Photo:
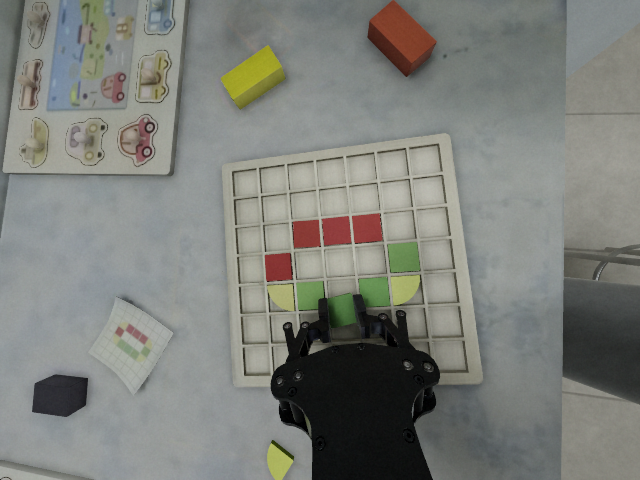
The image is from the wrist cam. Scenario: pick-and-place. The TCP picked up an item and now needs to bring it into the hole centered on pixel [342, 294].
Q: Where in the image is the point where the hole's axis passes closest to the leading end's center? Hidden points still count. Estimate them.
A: (342, 295)

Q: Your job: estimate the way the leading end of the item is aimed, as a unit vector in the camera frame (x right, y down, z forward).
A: [0.05, 0.10, 0.99]

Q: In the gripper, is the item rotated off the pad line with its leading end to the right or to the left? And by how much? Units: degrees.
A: Unclear from this view: probably between 22 deg left and 35 deg right. A closer look or another angle would help.

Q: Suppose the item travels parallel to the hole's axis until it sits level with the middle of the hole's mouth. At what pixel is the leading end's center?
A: (341, 308)

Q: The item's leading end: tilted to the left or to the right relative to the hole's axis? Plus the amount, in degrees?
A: Can't tell exactly from this view: somewhere between 24 deg left and 13 deg right. I'd look again from closer, or from another side.

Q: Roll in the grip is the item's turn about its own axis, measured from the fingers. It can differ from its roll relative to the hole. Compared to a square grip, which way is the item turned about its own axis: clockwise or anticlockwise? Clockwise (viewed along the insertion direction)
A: anticlockwise

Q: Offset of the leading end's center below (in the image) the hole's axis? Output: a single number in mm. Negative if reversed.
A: 13.2

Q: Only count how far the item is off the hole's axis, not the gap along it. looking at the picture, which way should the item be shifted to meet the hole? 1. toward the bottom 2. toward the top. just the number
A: 2

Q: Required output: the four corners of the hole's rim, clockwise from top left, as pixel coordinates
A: (326, 280), (355, 278), (358, 308), (329, 309)

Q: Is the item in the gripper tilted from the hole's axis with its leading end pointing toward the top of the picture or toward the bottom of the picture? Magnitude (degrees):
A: Hard to tell from this view: somewhere between 4 deg up and 33 deg down. I'd look again from closer, or from another side.

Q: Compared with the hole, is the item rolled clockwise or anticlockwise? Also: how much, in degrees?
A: anticlockwise, 10 deg

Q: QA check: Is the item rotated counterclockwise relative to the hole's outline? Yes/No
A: Yes

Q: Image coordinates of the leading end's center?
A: (341, 309)

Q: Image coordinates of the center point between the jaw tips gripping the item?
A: (340, 306)
